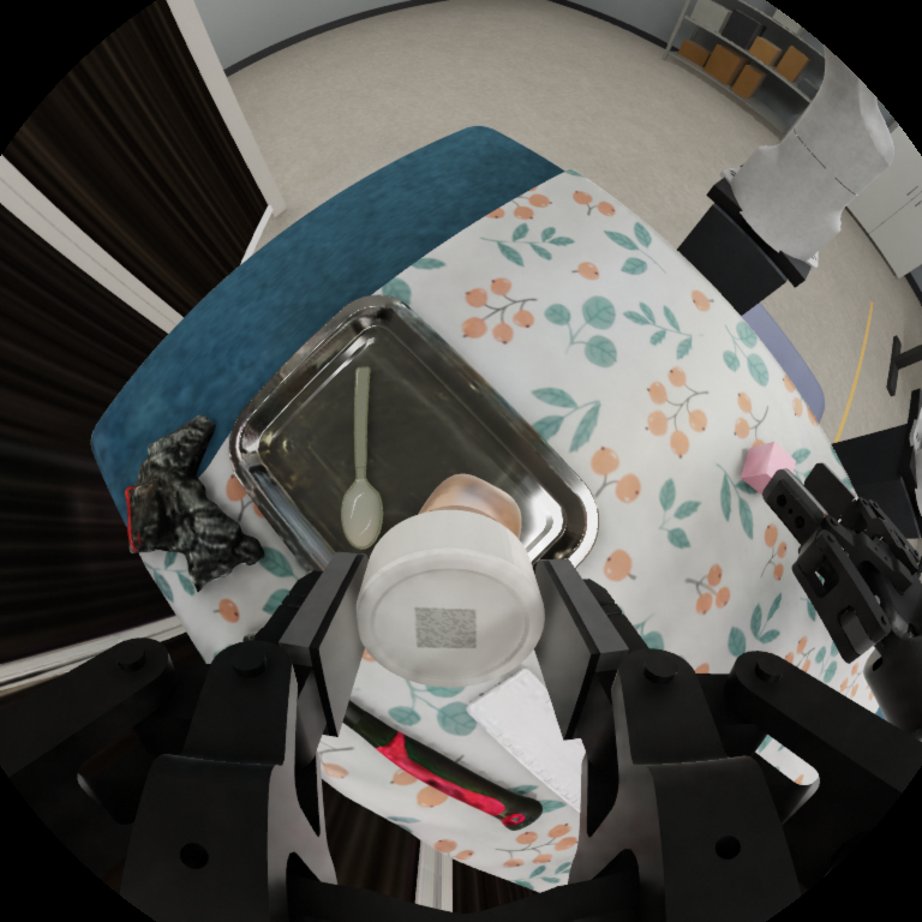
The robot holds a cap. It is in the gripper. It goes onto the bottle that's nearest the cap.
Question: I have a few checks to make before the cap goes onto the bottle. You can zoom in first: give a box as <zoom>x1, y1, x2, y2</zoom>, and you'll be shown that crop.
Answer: <zoom>280, 440, 590, 750</zoom>
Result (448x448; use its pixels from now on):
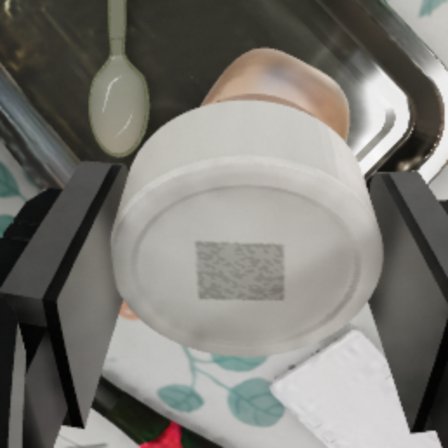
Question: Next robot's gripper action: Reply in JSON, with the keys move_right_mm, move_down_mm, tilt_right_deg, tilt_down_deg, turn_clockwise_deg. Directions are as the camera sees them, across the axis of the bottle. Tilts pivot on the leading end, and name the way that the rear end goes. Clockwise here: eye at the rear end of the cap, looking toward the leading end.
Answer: {"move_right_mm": 1.7, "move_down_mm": -1.6, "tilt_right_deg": 0, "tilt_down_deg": -27, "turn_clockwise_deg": 0}
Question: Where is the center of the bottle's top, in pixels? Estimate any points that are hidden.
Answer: (254, 184)
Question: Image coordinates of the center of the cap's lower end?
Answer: (245, 206)
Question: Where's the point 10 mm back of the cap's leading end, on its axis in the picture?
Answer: (245, 243)
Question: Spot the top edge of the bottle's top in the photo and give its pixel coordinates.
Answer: (254, 92)
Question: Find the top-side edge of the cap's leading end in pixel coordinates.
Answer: (245, 98)
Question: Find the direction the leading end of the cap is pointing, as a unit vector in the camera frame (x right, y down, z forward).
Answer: [-0.03, -0.32, 0.95]
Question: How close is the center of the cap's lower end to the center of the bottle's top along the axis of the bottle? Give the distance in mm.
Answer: Unclear when looking along the axis: roughly 14 to 26 mm. A look from the side would settle it.
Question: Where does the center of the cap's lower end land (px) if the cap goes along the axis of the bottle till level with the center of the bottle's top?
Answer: (245, 192)
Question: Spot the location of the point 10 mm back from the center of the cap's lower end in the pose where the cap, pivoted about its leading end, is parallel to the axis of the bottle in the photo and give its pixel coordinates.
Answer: (245, 217)
